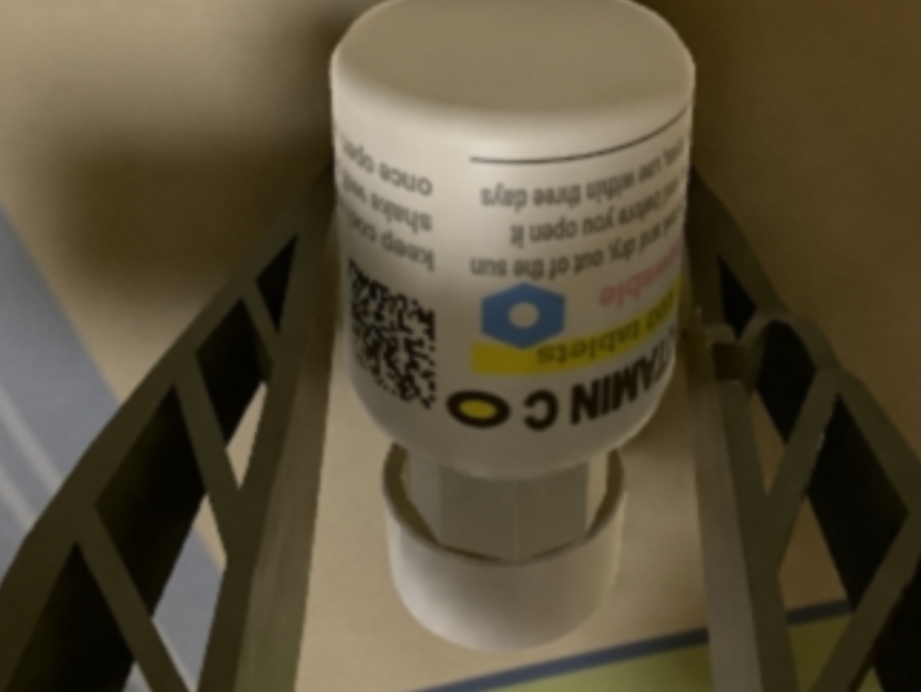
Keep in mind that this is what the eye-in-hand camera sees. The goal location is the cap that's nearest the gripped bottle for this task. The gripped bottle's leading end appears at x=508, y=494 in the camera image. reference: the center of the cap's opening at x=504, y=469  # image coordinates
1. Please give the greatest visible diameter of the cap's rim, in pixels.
204

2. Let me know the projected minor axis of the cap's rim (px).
147

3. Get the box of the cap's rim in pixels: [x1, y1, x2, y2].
[402, 400, 606, 546]

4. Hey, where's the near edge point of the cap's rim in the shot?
x=504, y=547

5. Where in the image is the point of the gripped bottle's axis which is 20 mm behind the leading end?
x=510, y=313

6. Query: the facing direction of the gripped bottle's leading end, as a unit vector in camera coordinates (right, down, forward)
[-0.03, 0.87, 0.50]

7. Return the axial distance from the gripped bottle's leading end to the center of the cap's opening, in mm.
1.9

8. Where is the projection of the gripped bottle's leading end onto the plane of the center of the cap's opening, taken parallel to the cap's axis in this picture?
x=508, y=508

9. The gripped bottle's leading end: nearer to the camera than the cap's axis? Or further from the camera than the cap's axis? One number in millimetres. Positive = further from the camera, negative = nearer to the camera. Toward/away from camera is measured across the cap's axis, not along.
-5.0

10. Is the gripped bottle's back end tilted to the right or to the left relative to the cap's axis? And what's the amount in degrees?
0 degrees

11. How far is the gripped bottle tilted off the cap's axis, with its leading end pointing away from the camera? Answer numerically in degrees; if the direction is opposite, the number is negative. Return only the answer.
-6

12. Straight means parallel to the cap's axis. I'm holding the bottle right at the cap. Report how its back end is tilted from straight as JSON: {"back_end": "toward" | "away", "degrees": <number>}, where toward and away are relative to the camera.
{"back_end": "away", "degrees": 6}
